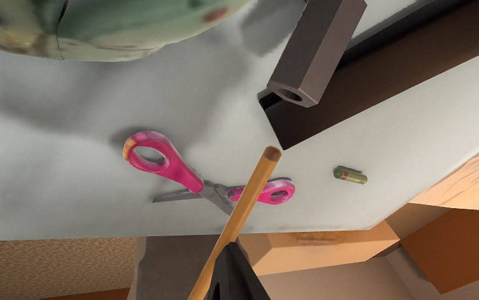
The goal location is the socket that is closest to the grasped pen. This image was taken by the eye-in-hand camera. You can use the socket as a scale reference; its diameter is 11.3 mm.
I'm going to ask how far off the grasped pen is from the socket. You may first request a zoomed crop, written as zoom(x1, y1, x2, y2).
zoom(210, 60, 410, 260)
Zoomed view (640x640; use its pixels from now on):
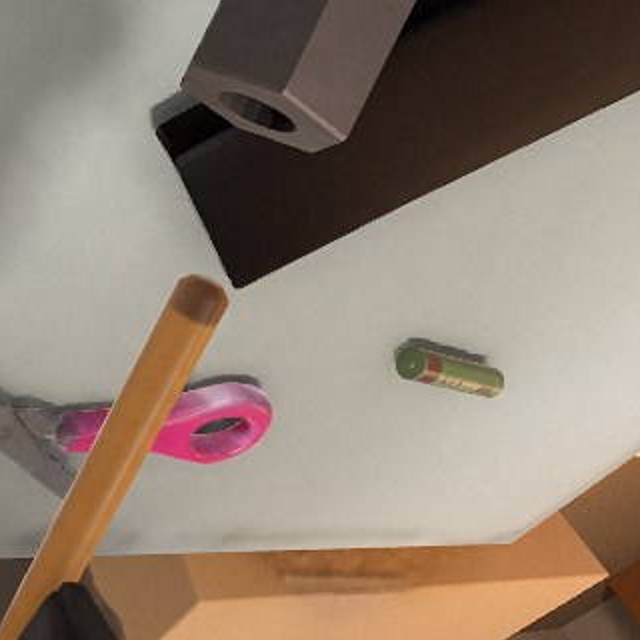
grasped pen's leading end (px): [208, 281]
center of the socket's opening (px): [256, 112]
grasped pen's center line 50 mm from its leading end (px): [59, 562]
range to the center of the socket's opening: 9.9 cm
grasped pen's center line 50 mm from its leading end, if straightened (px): [42, 613]
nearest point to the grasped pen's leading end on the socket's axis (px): [179, 268]
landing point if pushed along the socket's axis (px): [287, 122]

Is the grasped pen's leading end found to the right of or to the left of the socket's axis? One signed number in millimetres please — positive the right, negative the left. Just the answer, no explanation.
4

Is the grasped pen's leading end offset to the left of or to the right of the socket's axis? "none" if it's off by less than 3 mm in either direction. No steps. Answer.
right

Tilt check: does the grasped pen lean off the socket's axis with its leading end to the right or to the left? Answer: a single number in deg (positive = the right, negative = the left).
1

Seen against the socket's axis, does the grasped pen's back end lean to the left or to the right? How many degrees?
left, 1 degree

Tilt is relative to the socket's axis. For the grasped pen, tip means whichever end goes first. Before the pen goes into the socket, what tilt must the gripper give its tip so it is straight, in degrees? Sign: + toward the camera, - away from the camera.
-15°

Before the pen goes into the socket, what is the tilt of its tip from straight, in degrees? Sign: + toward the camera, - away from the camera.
+15°

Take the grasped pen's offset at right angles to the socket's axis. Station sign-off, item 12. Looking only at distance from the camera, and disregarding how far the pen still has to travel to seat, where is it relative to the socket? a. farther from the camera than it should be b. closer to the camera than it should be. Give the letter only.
b

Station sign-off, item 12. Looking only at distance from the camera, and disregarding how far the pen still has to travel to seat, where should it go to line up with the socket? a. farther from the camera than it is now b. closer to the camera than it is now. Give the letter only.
a
